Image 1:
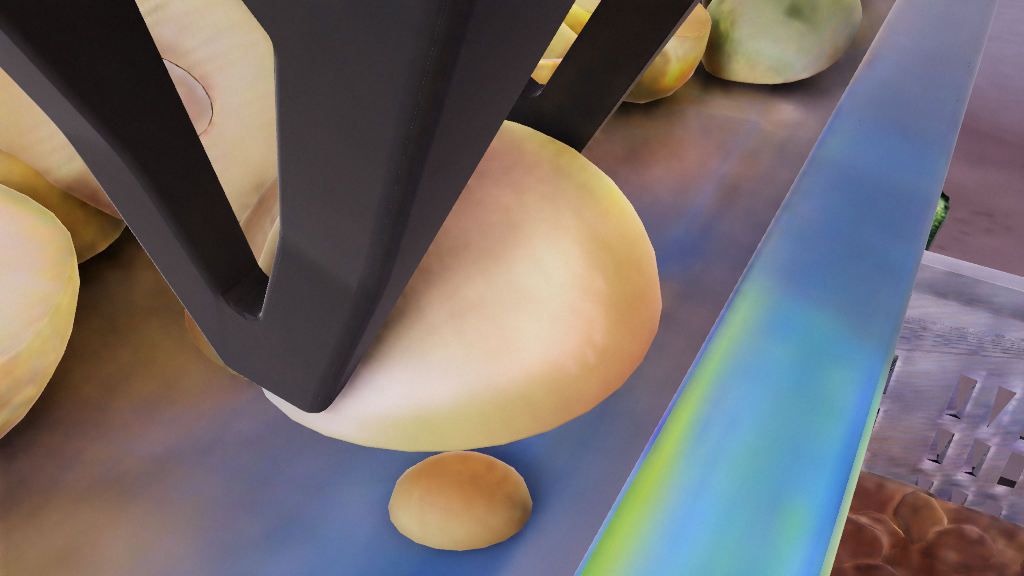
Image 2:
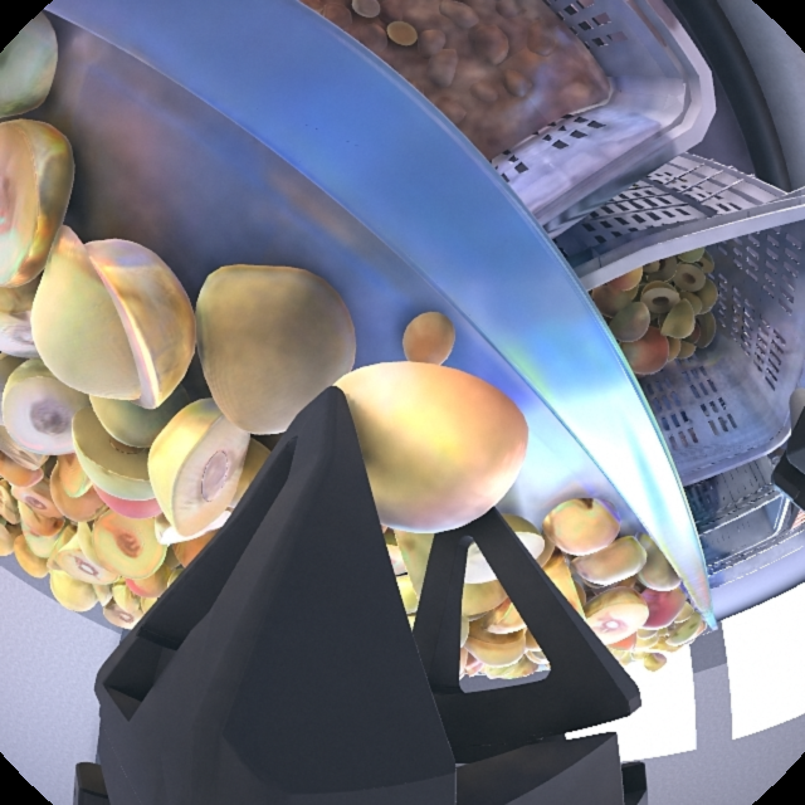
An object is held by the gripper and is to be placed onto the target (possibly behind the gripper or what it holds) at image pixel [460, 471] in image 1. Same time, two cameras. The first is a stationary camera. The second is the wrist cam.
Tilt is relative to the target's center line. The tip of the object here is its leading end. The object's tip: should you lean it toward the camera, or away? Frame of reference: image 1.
away

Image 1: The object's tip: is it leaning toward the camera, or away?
toward

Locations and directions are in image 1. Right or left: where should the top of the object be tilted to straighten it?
right
